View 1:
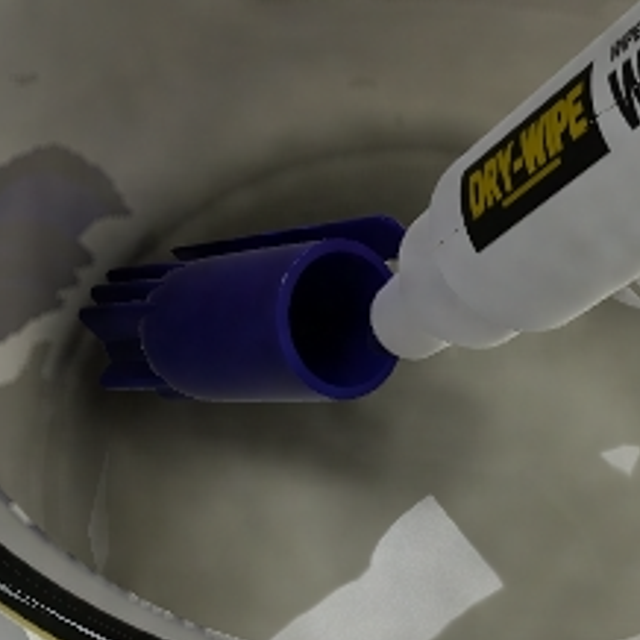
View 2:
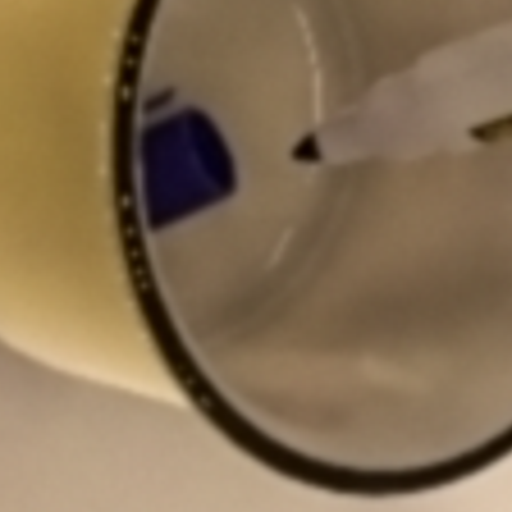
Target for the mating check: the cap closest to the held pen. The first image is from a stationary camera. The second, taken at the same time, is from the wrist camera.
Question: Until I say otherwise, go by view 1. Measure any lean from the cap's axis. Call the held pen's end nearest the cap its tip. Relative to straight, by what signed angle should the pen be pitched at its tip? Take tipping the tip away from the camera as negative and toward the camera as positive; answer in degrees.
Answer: +13°

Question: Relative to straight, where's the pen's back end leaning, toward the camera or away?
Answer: It's leaning toward the camera.

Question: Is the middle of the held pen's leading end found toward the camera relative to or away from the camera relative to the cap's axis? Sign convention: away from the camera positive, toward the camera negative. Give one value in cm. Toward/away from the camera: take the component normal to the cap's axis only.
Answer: -0.55

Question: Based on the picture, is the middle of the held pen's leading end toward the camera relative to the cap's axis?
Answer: yes

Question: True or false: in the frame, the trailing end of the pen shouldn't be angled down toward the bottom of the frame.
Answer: False

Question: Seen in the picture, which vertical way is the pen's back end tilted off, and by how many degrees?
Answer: Up, 16°
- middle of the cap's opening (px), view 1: (344, 319)
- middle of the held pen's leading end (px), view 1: (375, 345)
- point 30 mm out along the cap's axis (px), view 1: (558, 301)
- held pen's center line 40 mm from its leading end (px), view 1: (588, 184)
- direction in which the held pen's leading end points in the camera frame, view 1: [-0.48, 0.24, 0.85]
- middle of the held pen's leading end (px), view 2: (293, 155)
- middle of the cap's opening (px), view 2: (211, 150)
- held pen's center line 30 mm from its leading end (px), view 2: (452, 99)
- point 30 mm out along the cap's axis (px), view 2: (383, 68)
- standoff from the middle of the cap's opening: 1.15 cm
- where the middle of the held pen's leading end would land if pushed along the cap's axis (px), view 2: (227, 186)
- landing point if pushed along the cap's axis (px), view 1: (300, 349)
